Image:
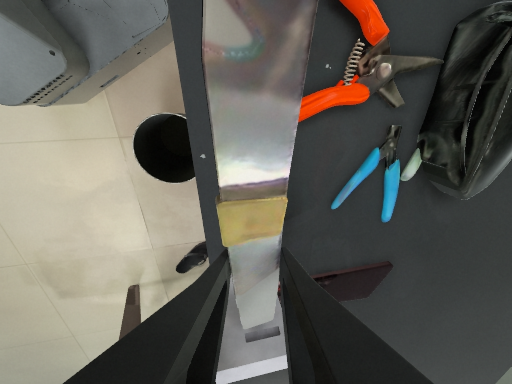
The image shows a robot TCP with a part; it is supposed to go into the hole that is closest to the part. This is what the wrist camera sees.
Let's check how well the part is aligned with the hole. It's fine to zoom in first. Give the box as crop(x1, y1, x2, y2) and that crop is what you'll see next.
crop(180, 220, 340, 380)
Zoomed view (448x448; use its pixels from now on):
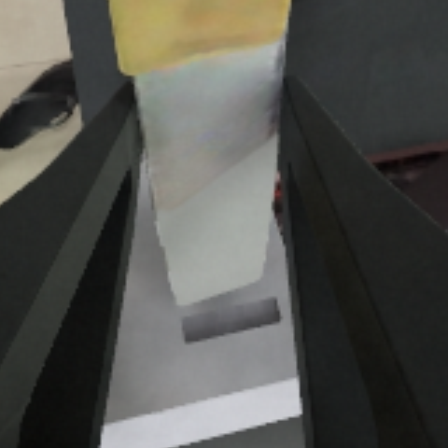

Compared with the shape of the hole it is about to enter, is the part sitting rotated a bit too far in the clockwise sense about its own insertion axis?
No

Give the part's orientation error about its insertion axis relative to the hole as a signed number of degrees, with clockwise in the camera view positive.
-5°

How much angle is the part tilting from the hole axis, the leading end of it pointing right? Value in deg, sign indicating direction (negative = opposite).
-2

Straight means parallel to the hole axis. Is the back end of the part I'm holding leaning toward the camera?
Yes.

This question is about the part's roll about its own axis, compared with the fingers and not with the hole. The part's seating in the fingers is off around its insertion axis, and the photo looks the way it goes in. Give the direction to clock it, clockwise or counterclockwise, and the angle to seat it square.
clockwise, 17°

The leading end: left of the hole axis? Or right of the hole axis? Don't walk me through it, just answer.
Left
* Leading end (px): (216, 287)
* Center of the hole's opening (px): (231, 319)
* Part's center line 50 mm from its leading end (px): (215, 203)
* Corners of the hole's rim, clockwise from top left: (180, 317), (275, 296), (282, 321), (184, 344)
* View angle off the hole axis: 30°
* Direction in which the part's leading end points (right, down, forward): [0.01, 0.77, 0.63]
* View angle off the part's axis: 18°
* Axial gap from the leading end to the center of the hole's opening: 15.1 mm
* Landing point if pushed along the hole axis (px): (219, 320)
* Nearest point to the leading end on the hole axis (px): (229, 286)
